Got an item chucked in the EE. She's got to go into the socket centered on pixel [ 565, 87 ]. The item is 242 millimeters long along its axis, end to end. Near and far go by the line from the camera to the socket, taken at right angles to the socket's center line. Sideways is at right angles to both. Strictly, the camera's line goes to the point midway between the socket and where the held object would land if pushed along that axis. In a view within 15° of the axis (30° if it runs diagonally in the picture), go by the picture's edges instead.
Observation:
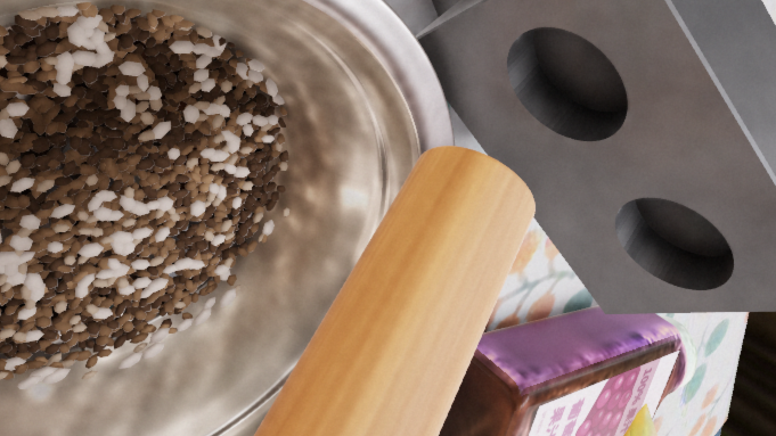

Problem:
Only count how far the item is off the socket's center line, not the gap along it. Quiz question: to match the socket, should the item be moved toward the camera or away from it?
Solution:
Toward it
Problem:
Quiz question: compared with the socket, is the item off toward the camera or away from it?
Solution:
Away from it
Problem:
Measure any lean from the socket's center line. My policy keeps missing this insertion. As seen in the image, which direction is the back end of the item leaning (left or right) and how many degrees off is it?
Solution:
Right, 12 degrees
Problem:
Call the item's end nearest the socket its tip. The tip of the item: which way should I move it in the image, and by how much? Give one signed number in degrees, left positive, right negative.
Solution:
-12°
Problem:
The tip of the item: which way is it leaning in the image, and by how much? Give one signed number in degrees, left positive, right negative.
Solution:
12°
